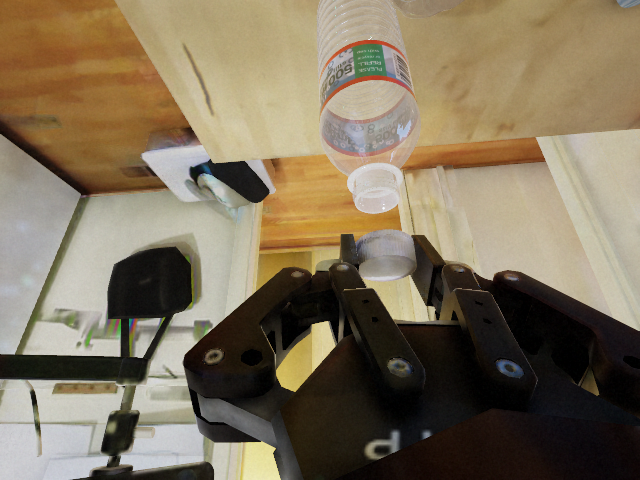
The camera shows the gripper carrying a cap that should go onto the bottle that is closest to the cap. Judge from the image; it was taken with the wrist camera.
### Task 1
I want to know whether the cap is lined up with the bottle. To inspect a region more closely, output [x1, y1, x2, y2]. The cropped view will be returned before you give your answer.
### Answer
[310, 160, 460, 310]
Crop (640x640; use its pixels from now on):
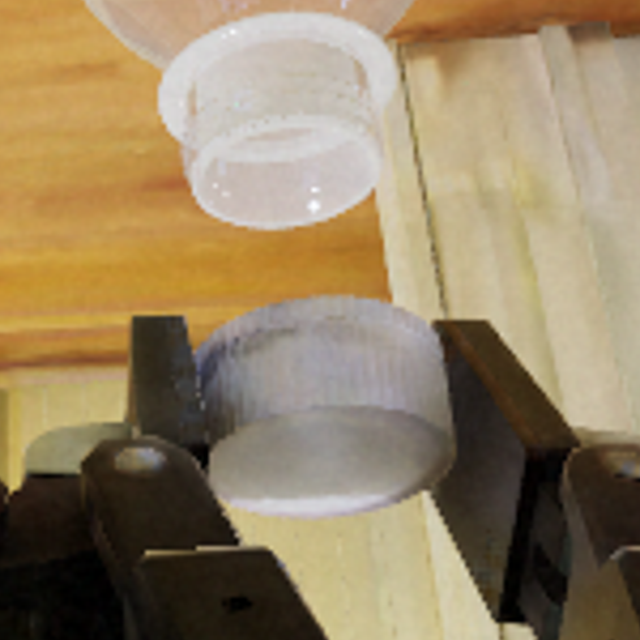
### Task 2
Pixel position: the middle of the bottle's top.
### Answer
(285, 178)
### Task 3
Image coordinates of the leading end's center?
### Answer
(313, 362)
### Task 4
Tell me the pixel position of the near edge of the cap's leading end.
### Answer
(306, 293)
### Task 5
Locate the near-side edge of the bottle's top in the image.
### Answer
(279, 122)
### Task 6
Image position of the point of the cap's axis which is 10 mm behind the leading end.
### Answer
(322, 433)
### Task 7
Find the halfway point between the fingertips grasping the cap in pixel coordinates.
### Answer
(301, 386)
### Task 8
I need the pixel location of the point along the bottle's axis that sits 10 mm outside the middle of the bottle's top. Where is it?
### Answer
(293, 243)
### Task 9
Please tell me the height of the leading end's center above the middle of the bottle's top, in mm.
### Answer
26.9 mm
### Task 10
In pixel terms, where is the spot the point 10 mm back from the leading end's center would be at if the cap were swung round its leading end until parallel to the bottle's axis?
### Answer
(322, 437)
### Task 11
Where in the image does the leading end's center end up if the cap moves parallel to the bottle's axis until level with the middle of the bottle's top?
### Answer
(293, 180)
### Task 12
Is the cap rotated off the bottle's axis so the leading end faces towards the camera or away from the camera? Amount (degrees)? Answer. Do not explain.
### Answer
away, 5 degrees
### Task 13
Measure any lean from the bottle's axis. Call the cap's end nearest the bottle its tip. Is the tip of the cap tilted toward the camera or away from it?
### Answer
away
